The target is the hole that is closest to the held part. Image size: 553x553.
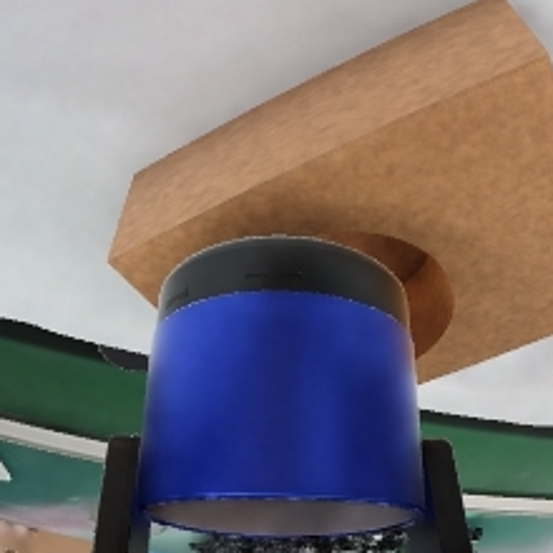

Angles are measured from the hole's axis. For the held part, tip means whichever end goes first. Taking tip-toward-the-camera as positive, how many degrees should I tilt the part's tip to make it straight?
-15 degrees
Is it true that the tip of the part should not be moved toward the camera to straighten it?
Yes
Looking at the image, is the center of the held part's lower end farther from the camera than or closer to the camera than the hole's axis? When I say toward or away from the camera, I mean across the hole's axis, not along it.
Closer
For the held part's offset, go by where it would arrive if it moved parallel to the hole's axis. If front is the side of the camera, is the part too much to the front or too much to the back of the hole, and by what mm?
Too much to the front, 24 mm.
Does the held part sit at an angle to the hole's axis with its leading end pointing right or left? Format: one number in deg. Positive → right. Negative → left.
+2
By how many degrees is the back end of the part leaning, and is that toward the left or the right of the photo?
2°, toward the left.
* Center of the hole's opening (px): (345,316)
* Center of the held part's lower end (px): (283,293)
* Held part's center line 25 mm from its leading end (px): (281,392)
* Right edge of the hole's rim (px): (454,310)
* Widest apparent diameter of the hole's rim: 220 px
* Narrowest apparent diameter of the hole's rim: 148 px
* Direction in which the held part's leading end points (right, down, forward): [-0.03, -0.85, 0.53]
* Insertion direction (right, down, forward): [-0.06, -0.68, 0.73]
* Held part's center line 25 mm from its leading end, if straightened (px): (283,378)
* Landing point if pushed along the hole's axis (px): (283,255)
